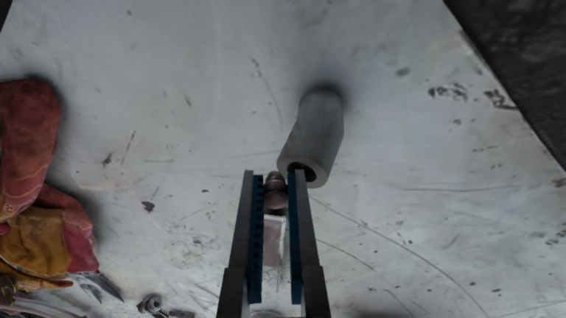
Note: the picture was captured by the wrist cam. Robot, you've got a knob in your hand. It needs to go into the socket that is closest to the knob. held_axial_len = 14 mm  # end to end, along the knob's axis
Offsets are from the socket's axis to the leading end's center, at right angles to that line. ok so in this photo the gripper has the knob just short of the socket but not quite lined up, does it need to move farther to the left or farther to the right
farther to the right
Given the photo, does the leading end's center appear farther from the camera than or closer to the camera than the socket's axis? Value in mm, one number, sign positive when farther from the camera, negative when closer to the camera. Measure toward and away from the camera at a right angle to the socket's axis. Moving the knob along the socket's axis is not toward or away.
-5.3
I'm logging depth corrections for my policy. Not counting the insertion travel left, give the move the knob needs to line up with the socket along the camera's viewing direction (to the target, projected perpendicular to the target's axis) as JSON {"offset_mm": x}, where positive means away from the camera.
{"offset_mm": 5.3}
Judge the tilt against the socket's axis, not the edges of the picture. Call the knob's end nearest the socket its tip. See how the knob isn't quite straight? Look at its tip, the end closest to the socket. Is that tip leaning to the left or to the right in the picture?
Left
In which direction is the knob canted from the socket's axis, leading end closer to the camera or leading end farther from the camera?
Farther
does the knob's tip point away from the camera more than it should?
yes
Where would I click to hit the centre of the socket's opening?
(301, 172)
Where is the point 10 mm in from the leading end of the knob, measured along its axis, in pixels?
(275, 193)
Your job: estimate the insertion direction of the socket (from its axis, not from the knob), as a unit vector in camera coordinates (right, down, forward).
[0.35, -0.75, 0.56]
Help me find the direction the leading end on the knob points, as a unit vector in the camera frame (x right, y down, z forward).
[-0.01, -0.62, 0.78]
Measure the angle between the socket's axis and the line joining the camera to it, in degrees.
57
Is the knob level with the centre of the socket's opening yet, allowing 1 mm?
No
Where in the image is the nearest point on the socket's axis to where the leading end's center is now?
(292, 191)
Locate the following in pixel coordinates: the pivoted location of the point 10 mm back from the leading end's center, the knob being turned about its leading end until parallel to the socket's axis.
(266, 195)
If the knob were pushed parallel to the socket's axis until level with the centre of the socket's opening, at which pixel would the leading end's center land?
(284, 157)
